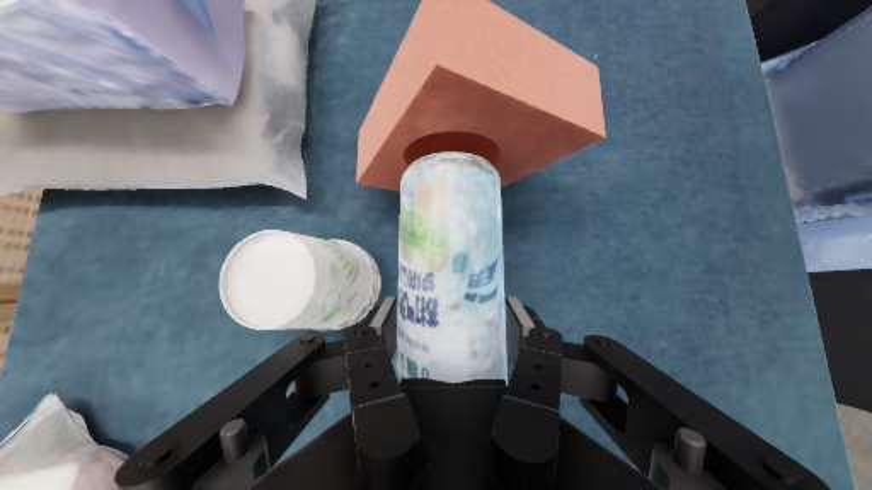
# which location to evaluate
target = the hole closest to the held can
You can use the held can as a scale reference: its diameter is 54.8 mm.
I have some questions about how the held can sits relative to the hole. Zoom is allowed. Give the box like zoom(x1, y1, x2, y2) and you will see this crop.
zoom(300, 110, 670, 480)
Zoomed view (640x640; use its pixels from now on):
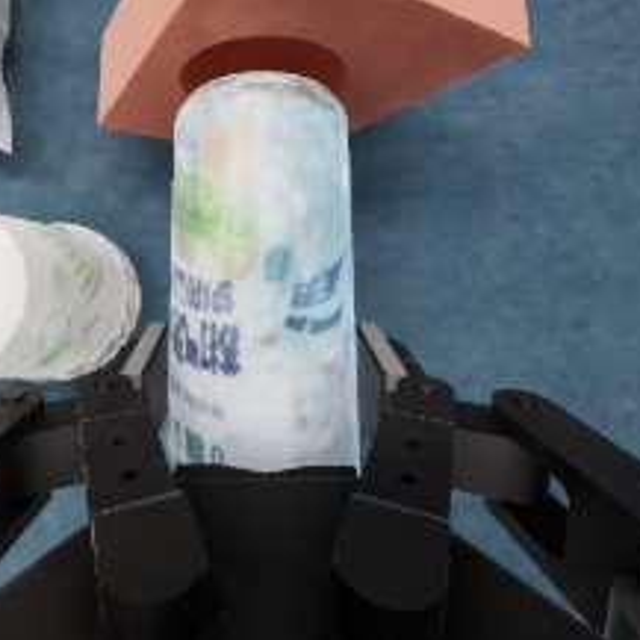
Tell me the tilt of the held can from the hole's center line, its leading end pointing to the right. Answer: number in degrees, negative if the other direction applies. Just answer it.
0
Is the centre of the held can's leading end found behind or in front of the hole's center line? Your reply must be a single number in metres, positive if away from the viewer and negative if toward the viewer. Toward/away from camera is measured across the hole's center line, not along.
-0.0087
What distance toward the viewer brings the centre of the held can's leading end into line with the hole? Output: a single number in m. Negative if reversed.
-0.0087
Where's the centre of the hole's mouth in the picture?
(263, 83)
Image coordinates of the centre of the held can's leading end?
(260, 106)
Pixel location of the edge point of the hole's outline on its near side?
(263, 35)
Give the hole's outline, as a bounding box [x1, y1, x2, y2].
[179, 35, 348, 117]
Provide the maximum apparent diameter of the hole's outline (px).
170
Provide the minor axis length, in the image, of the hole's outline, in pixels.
81
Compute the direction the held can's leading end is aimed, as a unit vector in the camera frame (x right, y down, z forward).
[0.00, -0.99, 0.17]
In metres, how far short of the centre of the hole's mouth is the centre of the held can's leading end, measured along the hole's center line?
0.0126 m
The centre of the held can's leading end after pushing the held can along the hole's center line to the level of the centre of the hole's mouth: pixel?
(260, 70)
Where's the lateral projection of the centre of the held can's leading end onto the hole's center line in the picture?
(263, 117)
